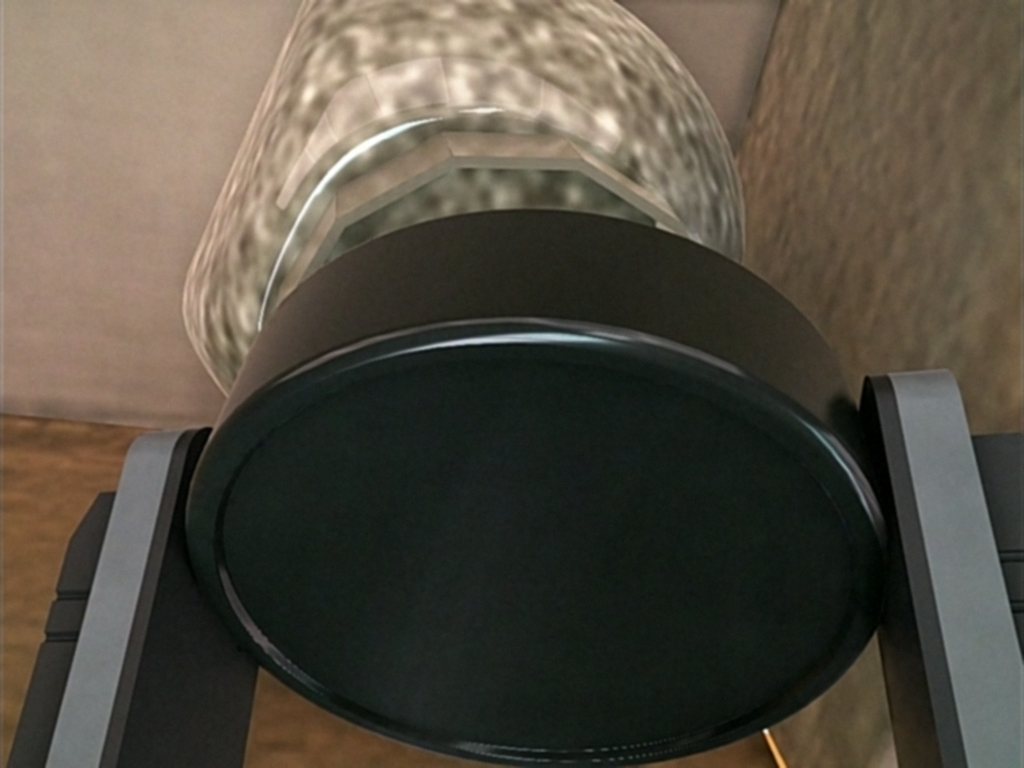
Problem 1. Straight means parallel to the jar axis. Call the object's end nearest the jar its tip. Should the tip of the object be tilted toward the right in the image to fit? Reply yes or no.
no

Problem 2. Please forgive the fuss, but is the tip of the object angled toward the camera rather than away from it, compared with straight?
Yes
